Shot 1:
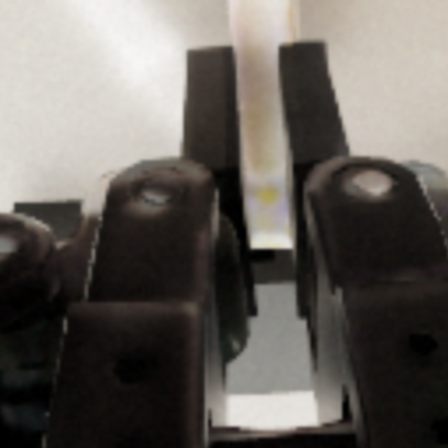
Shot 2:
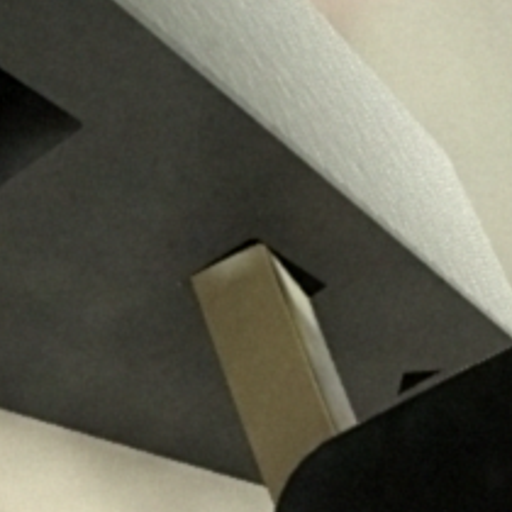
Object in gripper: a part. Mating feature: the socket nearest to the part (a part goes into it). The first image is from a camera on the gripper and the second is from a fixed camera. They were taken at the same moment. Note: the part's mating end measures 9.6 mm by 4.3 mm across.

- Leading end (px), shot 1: [278, 242]
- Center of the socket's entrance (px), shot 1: [241, 252]
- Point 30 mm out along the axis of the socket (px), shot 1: [224, 88]
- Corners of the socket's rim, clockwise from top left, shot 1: [209, 244], [274, 240], [274, 261], [207, 264]
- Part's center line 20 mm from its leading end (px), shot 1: [269, 132]
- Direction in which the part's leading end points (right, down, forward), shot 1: [0.08, 0.89, 0.45]
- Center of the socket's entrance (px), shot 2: [256, 284]
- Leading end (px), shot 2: [250, 282]
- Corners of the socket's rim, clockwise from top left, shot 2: [177, 283], [253, 236], [328, 286], [260, 327]
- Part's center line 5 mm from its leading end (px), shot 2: [279, 359]
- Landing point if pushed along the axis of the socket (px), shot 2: [233, 239]
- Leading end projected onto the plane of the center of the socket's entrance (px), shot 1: [279, 257]
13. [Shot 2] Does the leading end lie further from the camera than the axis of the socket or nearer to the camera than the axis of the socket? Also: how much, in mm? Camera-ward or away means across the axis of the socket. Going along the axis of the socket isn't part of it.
6.4 mm nearer
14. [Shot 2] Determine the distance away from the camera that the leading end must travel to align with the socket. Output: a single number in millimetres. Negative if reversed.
+6.4
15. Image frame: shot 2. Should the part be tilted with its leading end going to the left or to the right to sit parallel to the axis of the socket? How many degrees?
1 deg left
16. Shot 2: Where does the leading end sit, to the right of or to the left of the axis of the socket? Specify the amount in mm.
0.3 mm left
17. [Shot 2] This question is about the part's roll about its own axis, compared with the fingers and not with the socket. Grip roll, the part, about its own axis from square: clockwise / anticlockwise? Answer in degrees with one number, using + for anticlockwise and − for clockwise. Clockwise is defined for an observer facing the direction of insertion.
-12
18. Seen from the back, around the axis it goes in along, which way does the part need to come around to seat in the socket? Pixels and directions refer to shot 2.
Counterclockwise
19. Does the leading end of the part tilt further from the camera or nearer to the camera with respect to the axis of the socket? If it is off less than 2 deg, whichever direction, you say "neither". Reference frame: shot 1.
neither
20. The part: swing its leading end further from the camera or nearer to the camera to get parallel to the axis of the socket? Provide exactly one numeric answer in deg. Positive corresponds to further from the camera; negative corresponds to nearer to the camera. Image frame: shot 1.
+1
